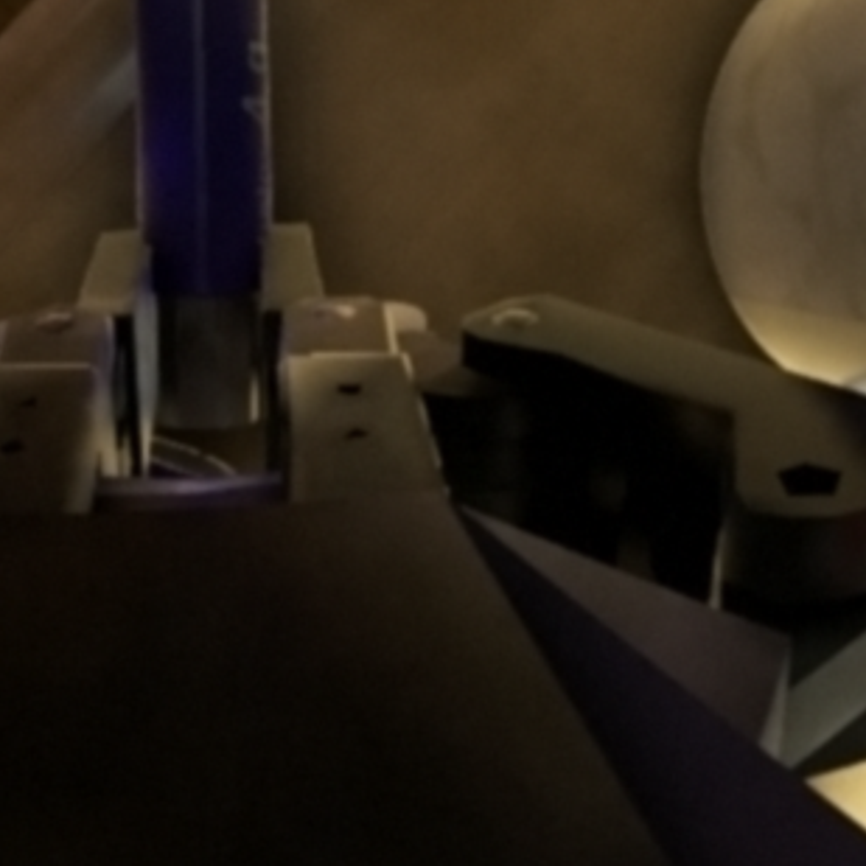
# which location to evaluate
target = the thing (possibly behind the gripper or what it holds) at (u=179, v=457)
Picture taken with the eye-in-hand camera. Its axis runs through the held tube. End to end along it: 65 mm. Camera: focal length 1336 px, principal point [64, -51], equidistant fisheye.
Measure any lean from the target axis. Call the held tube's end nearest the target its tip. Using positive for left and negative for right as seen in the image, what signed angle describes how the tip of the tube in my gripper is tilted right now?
-21°
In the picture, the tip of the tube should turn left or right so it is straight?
left
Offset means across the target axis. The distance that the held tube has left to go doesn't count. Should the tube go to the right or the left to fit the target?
It should go to the left.
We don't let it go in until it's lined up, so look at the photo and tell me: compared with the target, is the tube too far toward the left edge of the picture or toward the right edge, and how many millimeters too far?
Toward the right edge, 1.8 mm
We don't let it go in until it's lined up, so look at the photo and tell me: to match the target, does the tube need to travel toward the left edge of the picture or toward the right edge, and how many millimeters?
Toward the left edge, 1.8 mm
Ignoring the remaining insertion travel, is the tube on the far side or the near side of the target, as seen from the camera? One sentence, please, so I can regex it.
It is on the near side.
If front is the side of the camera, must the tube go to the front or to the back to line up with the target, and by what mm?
To the back, 5.6 mm.
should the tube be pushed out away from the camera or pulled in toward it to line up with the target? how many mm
pushed out away from the camera, 5.6 mm
